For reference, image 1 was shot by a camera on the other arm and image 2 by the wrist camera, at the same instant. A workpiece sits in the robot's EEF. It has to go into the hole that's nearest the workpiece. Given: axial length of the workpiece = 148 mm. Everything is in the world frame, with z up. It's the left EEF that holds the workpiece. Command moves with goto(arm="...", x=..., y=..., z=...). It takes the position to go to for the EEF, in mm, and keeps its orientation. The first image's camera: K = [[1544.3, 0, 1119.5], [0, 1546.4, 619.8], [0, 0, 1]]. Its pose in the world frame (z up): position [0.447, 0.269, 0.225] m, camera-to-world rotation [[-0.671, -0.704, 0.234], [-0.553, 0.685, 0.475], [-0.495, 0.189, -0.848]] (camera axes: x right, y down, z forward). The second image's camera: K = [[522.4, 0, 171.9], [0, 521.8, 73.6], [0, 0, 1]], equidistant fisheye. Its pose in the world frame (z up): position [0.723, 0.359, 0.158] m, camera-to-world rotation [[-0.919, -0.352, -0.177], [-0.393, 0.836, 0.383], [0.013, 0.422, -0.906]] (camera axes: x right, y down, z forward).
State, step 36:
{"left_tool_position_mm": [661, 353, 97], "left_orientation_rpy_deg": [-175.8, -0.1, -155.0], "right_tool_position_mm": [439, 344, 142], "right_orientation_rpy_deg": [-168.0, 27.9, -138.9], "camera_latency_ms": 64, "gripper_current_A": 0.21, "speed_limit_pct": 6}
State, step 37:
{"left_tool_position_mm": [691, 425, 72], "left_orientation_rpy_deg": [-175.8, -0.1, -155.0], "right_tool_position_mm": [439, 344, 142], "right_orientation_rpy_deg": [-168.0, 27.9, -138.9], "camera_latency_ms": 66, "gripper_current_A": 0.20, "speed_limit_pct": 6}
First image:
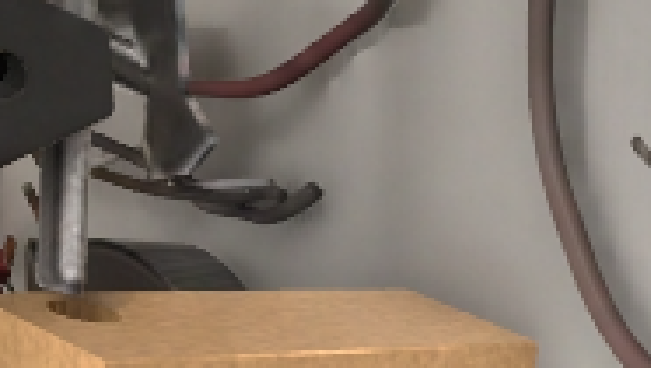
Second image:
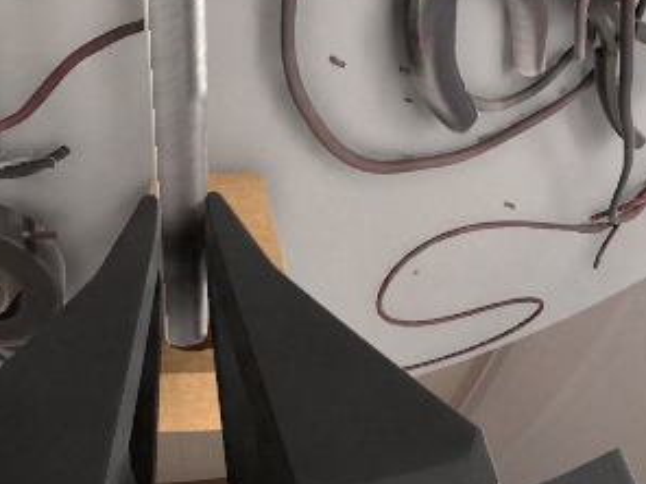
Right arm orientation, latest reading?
[-168.0, 27.9, -138.9]
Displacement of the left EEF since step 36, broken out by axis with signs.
[30, 72, -25]
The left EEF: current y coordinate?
425
